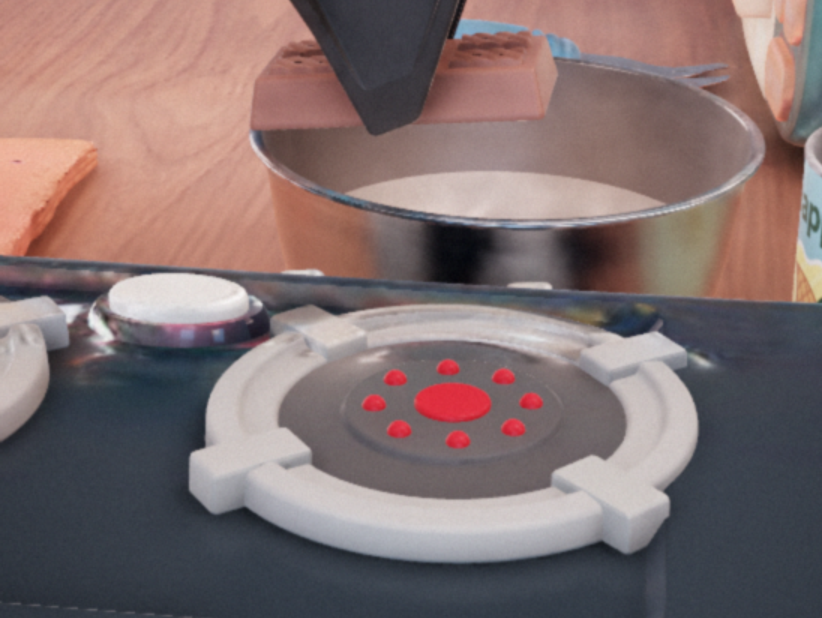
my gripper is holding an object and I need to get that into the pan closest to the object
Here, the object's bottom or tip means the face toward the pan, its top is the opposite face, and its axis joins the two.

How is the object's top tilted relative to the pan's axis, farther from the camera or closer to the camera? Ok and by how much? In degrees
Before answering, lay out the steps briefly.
Bottom at (407, 102)
10 mm back along its center line: (403, 60)
If it were straight, that would be at (407, 60)
The difference has a component of 0.3 px farther from the camera
At about 1.31 px/mm, that's 0.3 / 1.31 = 0.2 mm
Its top leans asin(0.2 / 10) = 1° that way, so its bottom points closer to the camera
Final answer: Farther, 1°
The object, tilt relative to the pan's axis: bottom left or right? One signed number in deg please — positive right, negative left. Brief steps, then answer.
Bottom at (407, 102)
10 mm back along its center line: (403, 60)
If it were straight, that would be at (407, 60)
The difference has a component of 4.5 px left
At about 4.38 px/mm, that's 4.5 / 4.38 = 1.0 mm
Its top leans asin(1.0 / 10) = 6° that way, so its bottom points right
Final answer: 6
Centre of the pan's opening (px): (507, 127)
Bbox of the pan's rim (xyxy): [262, 55, 753, 217]
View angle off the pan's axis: 71°
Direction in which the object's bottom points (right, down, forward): [0.08, 0.93, 0.37]
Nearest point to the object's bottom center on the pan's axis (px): (508, 104)
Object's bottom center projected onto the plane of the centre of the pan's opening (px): (406, 125)
